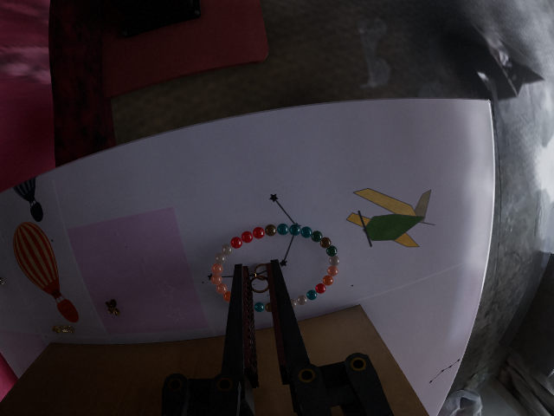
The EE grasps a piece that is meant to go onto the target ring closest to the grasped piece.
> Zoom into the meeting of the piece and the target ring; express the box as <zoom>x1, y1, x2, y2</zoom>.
<zoom>220, 220, 320, 320</zoom>
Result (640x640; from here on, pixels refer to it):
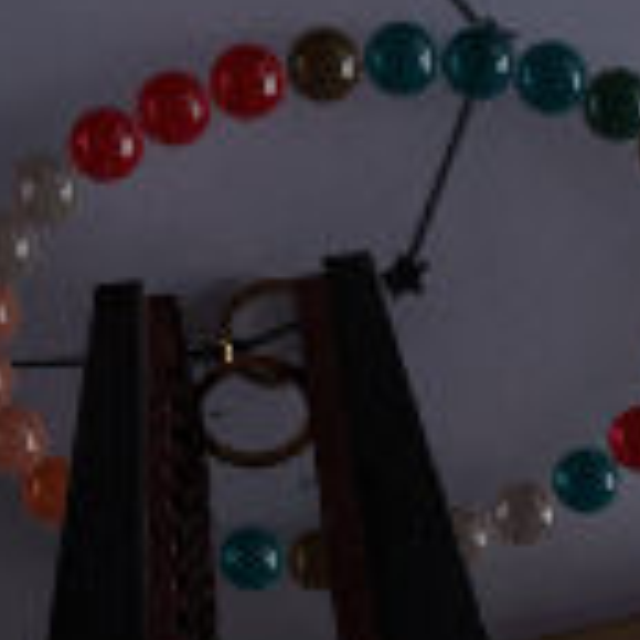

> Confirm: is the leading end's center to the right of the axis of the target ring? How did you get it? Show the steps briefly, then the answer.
Leading end at [250, 407], target ring at [279, 340]
Gap along the axis ≈ 16.0 mm
Pushed straight on, it lands at [243, 337]
Its miss has a component of 35.3 px to the left
Scale that way ≈ 9.38 px/mm
Offset = 35.3 / 9.38 = 3.8 mm
=> no

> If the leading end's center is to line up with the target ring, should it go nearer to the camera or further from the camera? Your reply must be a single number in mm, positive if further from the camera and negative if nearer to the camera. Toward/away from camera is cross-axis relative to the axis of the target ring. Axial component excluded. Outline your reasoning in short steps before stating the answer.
Leading end at [250, 407], target ring at [279, 340]
Gap along the axis ≈ 16.0 mm
Pushed straight on, it lands at [243, 337]
Its miss has a component of 7.5 px nearer to the camera
Scale that way ≈ 8.47 px/mm
Offset = 7.5 / 8.47 = 0.9 mm
=> 0.9

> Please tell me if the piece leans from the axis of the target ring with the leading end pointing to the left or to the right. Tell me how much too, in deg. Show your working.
Leading end at [250, 407]
10 mm back along its center line: [254, 464]
If it were straight, that would be at [256, 457]
The difference has a component of 3.0 px to the left
At about 10.85 px/mm, that's 3.0 / 10.85 = 0.3 mm
Its rear end leans asin(0.3 / 10) = 2° that way, so its leading end points to the right
=> right, 2°

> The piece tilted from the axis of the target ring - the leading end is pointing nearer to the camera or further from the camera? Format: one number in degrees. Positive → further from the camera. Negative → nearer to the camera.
-4
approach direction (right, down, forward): [-0.11, -0.19, 0.98]
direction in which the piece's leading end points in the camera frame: [-0.09, -0.27, 0.96]
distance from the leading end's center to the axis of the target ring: 3.9 mm
